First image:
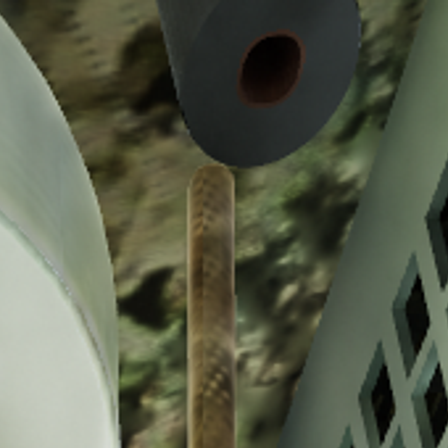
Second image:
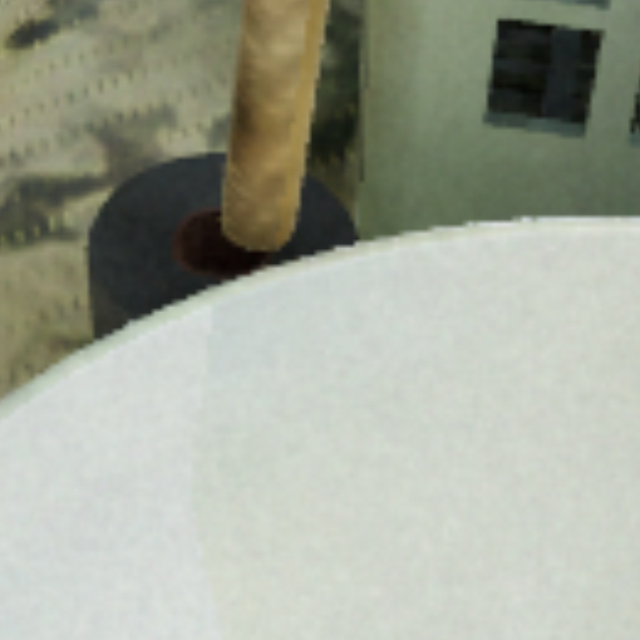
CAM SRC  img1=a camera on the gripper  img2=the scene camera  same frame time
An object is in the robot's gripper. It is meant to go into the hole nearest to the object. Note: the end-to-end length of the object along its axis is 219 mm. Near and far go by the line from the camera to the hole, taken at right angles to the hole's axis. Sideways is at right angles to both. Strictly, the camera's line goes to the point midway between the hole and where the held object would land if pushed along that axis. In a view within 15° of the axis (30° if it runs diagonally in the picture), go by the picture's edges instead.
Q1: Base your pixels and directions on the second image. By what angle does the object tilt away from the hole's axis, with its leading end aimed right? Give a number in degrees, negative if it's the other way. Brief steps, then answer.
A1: Leading end at (257, 225)
10 mm back along its center line: (268, 134)
If it were straight, that would be at (258, 113)
The difference has a component of 9.6 px right
At about 15.15 px/mm, that's 9.6 / 15.15 = 0.6 mm
Its tail end leans asin(0.6 / 10) = 3° that way, so its leading end points left
Answer: -3

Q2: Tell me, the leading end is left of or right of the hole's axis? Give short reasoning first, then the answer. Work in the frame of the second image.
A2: Leading end at (257, 225), hole at (223, 242)
Gap along the axis ≈ 10.0 mm
Pushed straight in, it lands at (256, 325)
Its miss has a component of 32.6 px right
Scale that way ≈ 13.33 px/mm
Offset = 32.6 / 13.33 = 2.4 mm
Answer: Right

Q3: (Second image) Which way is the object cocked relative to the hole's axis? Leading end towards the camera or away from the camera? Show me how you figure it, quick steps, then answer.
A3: If it were straight, the object would be seen about 47° from end-on
It's seen about 37° from end-on
Its tail end leans 47 - 37 = 10° towards the camera, so its leading end points away from the camera
Answer: Away

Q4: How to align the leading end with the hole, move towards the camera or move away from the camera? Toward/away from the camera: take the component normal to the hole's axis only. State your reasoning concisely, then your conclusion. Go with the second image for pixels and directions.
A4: The second image: leading end at (257, 225), hole at (223, 242)
The first image: leading end at (210, 181), hole at (270, 70)
Let g be the gap along the axis, d the offset away from the second image's camera, and s the offset to the right in the second image
s ≈ 2.5 mm
In the second image it looks 1.2 mm out along the axis: 0.72 g + 0.69 d - 0.01 s = 1.2
In the first image it looks -9.0 mm across the axis (right is positive): 0.94 d - 0.35 s = -9.0
Solving: g = 10.0 mm, d = -8.6 mm
Answer: Away

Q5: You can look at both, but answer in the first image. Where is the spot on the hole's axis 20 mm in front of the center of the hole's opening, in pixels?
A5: (305, 217)

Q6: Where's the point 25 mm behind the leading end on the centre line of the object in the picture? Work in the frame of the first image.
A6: (211, 385)

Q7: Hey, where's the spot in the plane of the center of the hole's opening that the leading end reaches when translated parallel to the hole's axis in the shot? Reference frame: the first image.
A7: (194, 109)
